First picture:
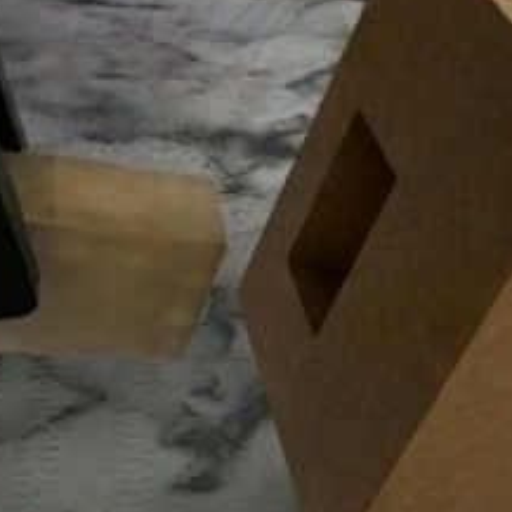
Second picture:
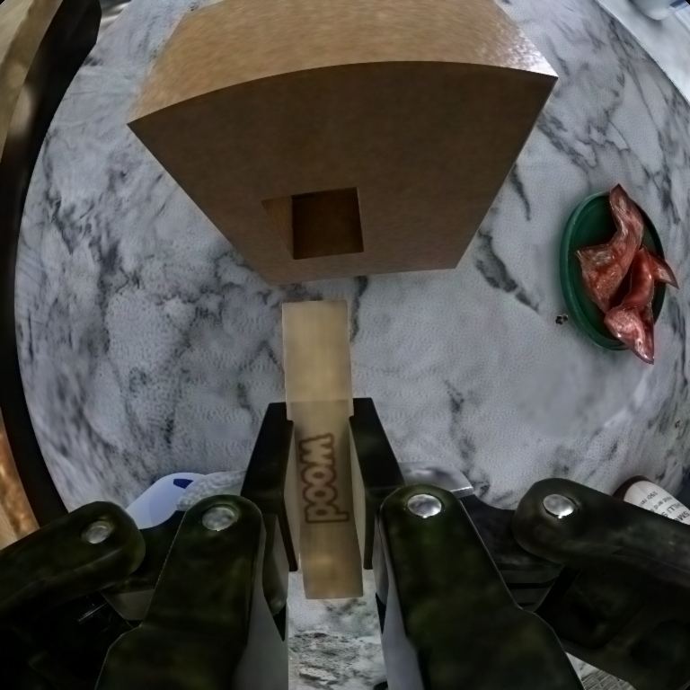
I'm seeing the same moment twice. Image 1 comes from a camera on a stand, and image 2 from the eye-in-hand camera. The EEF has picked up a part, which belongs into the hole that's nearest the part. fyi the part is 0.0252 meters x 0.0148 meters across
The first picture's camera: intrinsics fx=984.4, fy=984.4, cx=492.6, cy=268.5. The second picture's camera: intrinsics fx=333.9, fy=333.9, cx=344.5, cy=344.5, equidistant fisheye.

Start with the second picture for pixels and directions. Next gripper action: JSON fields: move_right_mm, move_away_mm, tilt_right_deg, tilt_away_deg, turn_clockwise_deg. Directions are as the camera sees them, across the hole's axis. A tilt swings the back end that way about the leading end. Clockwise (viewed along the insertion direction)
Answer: {"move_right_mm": 1.8, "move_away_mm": -16.1, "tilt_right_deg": 1, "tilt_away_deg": -5, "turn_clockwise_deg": -7}
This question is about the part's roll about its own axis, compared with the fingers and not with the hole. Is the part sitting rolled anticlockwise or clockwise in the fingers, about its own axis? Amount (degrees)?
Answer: 2° anticlockwise
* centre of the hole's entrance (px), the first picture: x=336, y=223
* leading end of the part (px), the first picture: x=199, y=271
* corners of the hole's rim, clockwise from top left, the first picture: x=358, y=106, x=397, y=178, x=315, y=339, x=285, y=260
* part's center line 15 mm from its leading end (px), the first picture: x=93, y=260
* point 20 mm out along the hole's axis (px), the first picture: x=206, y=197
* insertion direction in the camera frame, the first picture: [0.81, 0.15, 0.57]
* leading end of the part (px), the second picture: x=317, y=311
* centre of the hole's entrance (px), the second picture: x=320, y=229
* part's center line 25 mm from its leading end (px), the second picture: x=321, y=408
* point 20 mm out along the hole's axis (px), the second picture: x=325, y=312
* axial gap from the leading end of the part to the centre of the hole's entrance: 15.0 mm
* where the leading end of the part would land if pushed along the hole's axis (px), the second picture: x=314, y=258
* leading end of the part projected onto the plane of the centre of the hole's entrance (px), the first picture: x=291, y=285
